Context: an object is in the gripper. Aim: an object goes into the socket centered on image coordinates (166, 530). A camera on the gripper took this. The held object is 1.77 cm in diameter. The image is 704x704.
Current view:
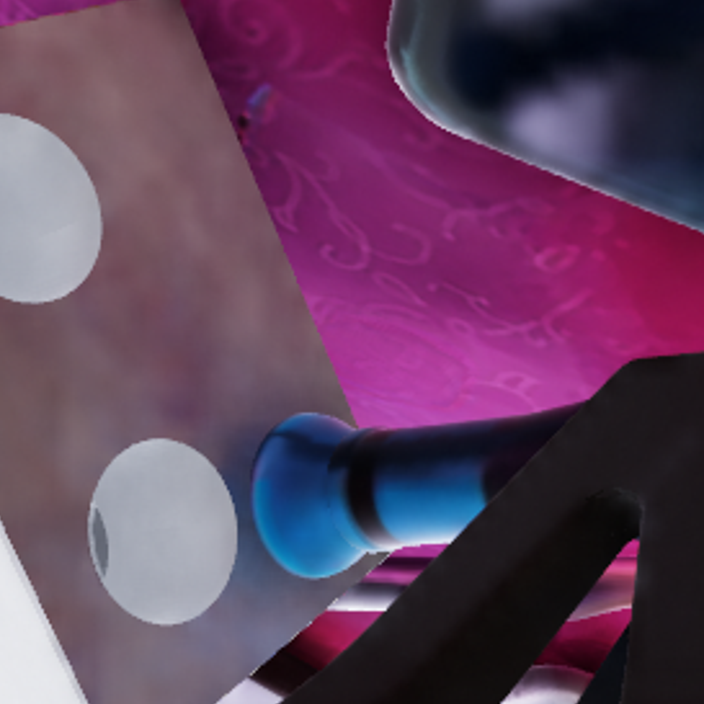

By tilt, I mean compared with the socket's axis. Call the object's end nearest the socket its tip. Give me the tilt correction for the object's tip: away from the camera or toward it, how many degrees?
Toward the camera, 2°

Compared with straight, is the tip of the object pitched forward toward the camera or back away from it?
The tip is pitched back away from the camera.

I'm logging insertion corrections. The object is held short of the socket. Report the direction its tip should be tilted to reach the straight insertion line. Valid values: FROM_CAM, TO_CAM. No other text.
TO_CAM

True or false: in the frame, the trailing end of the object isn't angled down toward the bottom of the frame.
False

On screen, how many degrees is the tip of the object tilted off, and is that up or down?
3°, up

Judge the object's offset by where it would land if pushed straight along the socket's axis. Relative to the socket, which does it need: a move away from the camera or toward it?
toward

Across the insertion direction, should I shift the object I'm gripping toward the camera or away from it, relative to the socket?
I should shift it toward the camera.

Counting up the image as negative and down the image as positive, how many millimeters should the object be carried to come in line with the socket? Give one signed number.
+1.3 mm

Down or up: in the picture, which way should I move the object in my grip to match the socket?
down

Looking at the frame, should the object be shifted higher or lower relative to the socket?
Lower
